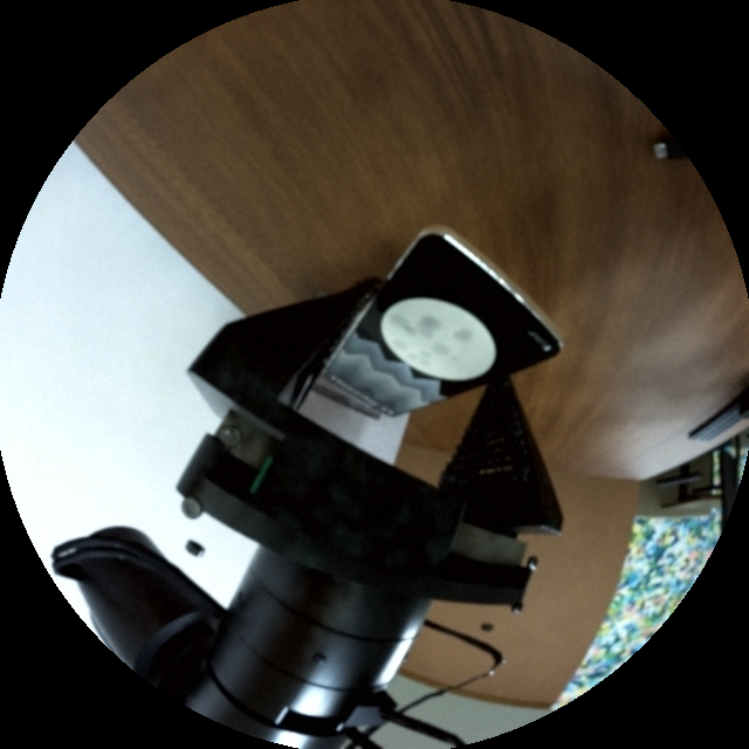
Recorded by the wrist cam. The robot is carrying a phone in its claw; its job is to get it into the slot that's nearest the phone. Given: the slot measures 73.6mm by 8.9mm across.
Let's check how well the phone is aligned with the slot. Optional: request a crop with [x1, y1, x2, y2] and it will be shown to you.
[230, 210, 580, 560]
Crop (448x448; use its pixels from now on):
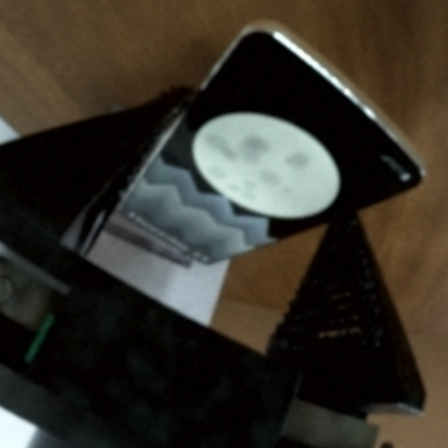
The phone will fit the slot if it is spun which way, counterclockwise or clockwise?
counterclockwise
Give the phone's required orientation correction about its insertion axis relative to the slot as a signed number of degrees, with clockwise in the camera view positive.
-6°
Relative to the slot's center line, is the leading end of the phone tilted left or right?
left
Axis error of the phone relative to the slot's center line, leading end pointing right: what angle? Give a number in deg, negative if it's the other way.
-2
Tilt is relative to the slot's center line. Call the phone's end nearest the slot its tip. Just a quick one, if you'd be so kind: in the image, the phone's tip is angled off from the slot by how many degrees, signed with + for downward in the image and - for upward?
+2°
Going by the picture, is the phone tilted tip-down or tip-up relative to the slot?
tip-down
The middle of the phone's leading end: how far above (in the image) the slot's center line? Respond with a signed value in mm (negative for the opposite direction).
1
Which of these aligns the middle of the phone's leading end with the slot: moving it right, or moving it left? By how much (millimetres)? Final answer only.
2 mm left
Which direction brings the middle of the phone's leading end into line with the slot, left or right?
left
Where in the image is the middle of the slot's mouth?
(148, 245)
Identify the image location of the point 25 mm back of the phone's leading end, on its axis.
(177, 227)
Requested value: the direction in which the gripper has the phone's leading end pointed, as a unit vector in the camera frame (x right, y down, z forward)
[-0.37, 0.29, 0.88]
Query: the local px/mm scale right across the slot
1.3
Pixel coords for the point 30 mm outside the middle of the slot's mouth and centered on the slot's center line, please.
(160, 238)
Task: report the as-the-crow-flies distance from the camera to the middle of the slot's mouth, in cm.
25.4 cm
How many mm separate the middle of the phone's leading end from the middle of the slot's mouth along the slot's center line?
Hard to tell at this size: about 14 to 40 mm. A closer look would settle it.
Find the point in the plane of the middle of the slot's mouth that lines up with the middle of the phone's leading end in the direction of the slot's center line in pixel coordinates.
(151, 244)
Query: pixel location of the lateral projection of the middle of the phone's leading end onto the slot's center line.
(160, 237)
